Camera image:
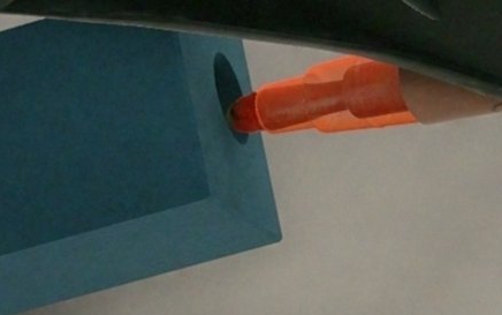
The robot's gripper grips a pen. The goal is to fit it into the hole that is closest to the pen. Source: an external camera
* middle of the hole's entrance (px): [231, 98]
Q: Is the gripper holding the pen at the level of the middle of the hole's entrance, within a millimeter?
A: yes
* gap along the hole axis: 0.6 mm
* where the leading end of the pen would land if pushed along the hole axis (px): [222, 120]
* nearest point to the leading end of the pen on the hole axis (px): [236, 97]
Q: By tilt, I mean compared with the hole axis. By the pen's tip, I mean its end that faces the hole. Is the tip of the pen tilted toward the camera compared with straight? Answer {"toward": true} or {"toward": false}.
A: {"toward": false}
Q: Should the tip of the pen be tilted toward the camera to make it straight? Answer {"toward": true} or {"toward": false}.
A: {"toward": true}
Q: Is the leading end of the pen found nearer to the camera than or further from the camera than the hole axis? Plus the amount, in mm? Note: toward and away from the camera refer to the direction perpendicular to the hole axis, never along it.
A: 6.9 mm nearer
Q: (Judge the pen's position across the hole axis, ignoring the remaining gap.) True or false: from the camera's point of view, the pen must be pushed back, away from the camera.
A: True
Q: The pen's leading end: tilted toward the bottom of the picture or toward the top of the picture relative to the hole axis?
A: up
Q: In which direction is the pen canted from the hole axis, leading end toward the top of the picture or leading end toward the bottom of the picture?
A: up
